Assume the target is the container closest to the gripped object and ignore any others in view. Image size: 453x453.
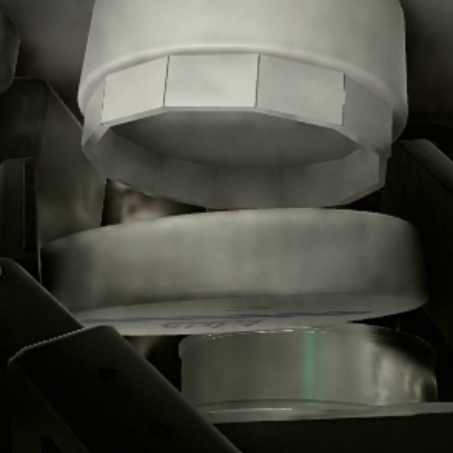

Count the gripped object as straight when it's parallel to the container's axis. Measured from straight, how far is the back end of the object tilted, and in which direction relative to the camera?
6°, away from the camera

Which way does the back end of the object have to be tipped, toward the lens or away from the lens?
Toward the lens

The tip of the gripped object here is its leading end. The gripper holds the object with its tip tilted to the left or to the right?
The tip is tilted to the left.

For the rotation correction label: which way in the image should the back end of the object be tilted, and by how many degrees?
Left, 10°

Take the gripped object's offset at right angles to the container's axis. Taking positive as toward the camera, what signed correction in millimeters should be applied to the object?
-11 mm
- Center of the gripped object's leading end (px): [217, 245]
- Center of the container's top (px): [232, 166]
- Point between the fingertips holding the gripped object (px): [204, 186]
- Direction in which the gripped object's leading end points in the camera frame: [-0.04, -0.96, 0.28]
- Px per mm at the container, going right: 5.4
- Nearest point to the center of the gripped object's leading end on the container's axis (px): [224, 261]
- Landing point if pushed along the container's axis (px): [225, 144]
